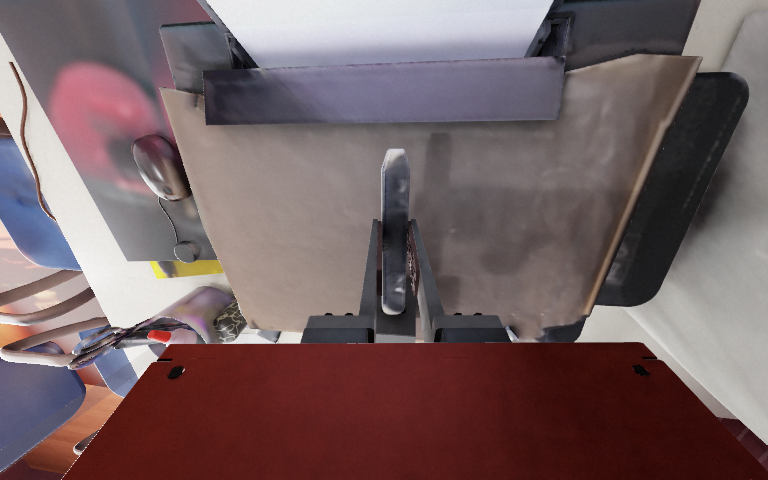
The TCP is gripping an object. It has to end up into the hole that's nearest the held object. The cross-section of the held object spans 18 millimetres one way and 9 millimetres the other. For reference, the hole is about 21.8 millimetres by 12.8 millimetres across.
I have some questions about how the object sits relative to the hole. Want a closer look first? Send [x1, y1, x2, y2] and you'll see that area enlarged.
[340, 250, 440, 350]
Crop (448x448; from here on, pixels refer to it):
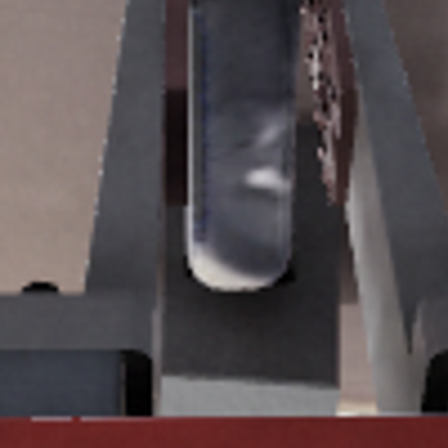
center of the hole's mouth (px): [239, 259]
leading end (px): [237, 277]
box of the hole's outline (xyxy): [179, 235, 299, 284]
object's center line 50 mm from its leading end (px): [242, 29]
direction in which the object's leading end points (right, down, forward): [0.00, 0.91, 0.41]
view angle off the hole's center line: 52°
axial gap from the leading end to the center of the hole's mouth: 2.6 mm
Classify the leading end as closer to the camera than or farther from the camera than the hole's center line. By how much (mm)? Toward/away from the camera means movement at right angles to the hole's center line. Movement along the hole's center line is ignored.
closer, 8.4 mm
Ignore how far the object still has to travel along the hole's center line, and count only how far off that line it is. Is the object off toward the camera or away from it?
toward
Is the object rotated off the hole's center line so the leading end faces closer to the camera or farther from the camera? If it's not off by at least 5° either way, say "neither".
neither
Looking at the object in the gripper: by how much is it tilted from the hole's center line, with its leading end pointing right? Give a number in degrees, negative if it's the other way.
-1
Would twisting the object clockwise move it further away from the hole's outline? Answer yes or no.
No
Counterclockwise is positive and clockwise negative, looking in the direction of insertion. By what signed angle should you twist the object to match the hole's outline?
-8°
